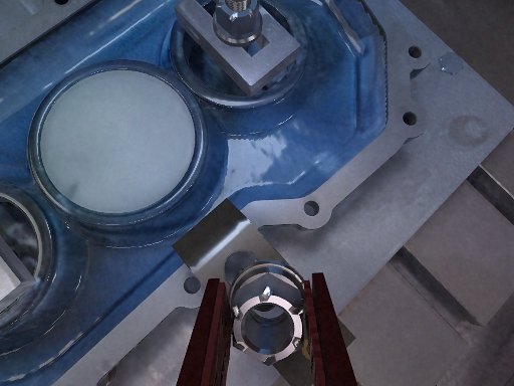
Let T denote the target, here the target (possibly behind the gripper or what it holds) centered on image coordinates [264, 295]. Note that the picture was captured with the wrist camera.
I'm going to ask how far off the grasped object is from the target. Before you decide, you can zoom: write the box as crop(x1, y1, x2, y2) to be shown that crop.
crop(200, 240, 320, 360)
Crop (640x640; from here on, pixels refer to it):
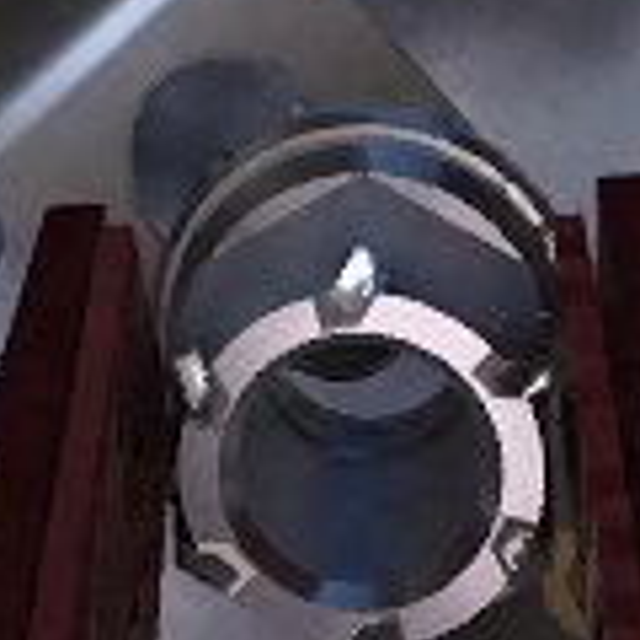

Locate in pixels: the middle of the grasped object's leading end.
(368, 317)

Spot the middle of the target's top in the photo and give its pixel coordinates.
(342, 295)

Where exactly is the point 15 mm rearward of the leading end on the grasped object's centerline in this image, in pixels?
(363, 403)

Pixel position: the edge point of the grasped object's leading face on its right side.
(585, 325)

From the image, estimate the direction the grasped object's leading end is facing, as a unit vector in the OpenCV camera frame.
[0.05, -0.07, 1.00]

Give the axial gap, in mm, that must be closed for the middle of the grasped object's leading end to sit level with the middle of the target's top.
Can't tell exactly from nearly end-on: probably 7 to 25 mm. A look from the side would settle it.

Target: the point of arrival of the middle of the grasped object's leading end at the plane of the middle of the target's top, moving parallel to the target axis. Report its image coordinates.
(343, 293)

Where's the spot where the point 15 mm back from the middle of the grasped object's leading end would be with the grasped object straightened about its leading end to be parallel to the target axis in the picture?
(390, 338)

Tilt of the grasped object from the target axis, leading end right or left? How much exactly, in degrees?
7° right

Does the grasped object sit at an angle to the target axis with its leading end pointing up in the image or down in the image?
up

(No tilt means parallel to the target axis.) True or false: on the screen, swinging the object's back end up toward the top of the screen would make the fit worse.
False
